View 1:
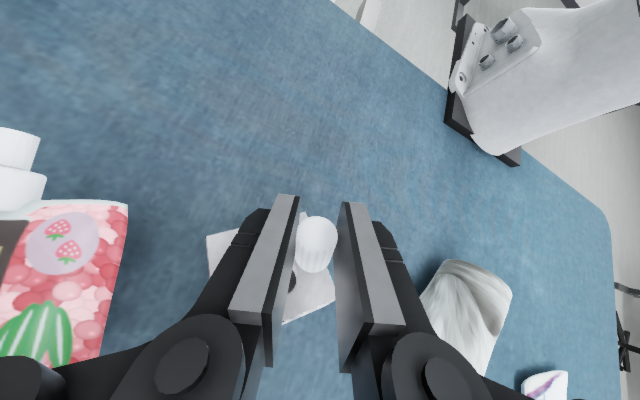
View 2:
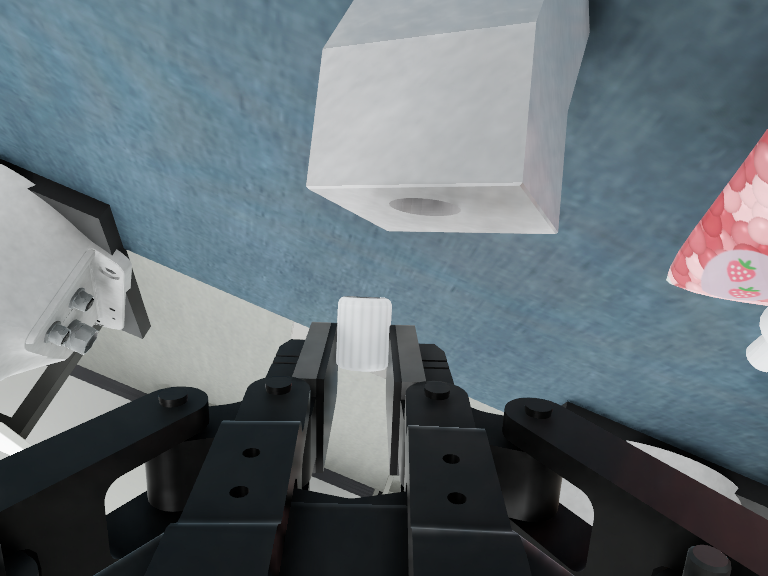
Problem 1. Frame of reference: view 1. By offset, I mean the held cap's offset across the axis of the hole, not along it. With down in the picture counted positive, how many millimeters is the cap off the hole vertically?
-2.3 mm
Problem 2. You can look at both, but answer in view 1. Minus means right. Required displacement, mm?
12.9 mm
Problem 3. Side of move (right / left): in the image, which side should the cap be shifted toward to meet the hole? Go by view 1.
Left
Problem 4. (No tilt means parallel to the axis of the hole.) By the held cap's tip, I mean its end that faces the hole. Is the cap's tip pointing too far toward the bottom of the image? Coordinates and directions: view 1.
Yes
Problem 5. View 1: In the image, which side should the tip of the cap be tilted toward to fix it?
Left
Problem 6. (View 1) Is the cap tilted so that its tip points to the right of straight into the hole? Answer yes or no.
yes
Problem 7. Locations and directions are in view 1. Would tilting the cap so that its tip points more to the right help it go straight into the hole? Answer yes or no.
no
